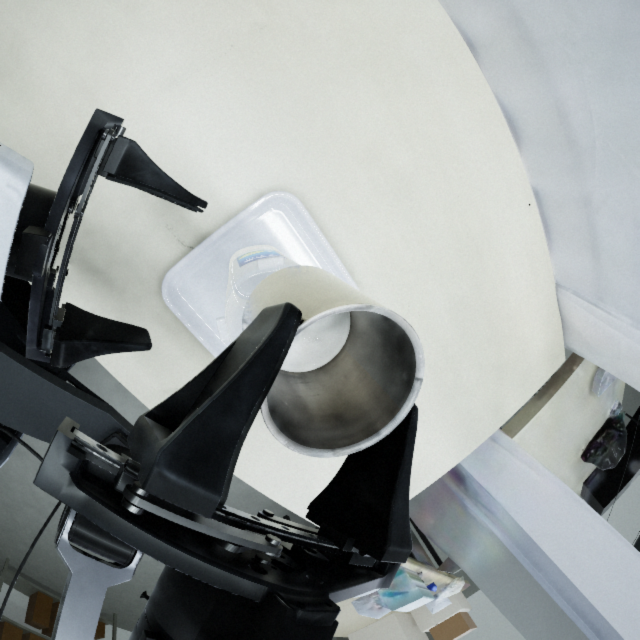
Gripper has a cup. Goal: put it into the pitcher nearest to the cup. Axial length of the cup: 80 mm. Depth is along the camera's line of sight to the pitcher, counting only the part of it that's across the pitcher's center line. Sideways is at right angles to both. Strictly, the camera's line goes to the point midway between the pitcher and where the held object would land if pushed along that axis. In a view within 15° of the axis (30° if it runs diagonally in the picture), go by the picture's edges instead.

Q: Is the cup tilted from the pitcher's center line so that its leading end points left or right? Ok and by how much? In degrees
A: left, 1°
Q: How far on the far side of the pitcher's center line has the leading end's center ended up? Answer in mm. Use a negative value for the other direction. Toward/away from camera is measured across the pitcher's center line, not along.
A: -7
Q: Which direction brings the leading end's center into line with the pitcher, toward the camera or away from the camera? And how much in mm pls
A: away, 7 mm
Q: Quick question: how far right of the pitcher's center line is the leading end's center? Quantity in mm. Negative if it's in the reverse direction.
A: +10
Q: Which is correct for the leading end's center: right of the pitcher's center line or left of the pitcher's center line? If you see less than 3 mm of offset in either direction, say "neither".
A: right
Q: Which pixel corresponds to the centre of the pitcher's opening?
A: (282, 322)
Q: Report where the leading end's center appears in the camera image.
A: (299, 322)
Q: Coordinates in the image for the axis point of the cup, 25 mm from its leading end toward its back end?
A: (310, 337)
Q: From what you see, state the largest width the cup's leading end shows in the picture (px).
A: 115 px
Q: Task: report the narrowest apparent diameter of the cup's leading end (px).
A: 104 px
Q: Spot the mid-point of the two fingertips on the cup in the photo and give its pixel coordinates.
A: (350, 365)
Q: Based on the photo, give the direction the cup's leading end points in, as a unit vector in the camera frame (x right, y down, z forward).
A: [-0.30, -0.33, 0.90]
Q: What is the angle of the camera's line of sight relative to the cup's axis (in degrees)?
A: 24°
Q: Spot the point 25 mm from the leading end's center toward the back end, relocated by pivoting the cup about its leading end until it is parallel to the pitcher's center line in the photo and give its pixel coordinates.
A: (310, 338)
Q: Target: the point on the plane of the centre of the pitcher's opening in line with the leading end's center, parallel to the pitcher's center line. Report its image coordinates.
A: (290, 307)
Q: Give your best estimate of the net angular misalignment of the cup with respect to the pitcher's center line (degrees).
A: 1°
